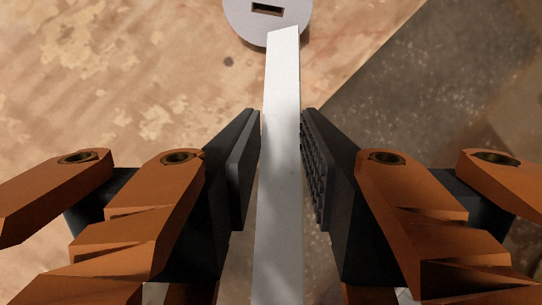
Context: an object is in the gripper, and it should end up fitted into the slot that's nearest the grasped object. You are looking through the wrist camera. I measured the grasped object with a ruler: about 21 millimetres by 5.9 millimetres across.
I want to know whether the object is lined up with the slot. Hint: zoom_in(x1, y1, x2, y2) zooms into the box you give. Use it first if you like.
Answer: zoom_in(210, 0, 390, 180)
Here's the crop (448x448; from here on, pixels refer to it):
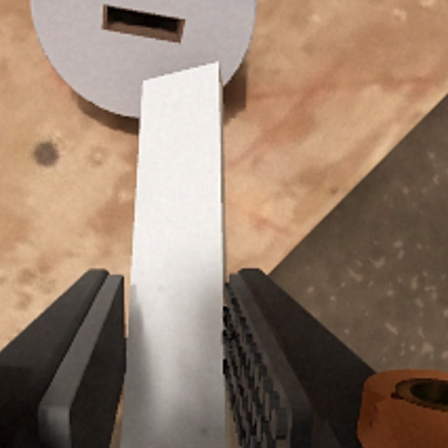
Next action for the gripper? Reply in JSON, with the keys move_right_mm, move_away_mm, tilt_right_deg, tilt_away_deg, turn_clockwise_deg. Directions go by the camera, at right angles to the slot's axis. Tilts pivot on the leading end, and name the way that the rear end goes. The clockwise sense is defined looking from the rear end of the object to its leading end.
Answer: {"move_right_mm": -12.2, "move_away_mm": 2.5, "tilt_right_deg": -1, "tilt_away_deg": -1, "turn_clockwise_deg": 26}
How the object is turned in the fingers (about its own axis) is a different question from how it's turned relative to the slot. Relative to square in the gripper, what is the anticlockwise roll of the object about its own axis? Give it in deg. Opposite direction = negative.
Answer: 15.3
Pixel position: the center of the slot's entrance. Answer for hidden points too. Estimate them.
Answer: (143, 24)
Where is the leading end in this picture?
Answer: (182, 81)
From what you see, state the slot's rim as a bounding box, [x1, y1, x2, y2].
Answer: [105, 6, 181, 41]
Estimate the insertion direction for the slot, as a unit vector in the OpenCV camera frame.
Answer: [0.05, -0.91, 0.42]
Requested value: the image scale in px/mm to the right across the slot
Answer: 3.4
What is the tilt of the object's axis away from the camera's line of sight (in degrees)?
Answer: 37.9
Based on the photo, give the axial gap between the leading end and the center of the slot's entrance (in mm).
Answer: 26.8
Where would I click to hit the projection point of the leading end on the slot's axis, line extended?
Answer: (138, 86)
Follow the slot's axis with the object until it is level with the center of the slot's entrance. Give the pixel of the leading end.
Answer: (184, 18)
